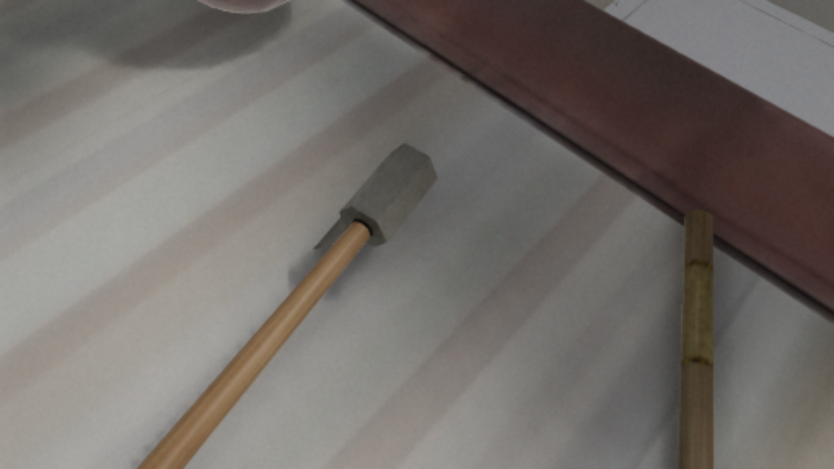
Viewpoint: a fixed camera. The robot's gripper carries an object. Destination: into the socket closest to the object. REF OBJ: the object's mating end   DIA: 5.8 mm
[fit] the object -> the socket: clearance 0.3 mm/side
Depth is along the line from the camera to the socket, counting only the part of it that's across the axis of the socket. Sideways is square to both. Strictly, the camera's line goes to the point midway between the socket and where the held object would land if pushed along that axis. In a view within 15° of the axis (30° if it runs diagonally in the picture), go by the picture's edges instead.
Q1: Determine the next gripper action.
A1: Swing the object's tail end 4 deg away from the camera, pivoting on its leading end. Shift the object 1.5 mm away from the camera. Then slide it straight in.
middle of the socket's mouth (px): [363, 227]
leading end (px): [361, 229]
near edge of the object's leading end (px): [365, 224]
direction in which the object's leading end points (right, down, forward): [0.51, -0.67, 0.54]
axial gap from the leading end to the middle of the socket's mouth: 1.4 mm
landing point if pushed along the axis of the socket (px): [364, 225]
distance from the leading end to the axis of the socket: 1.5 mm
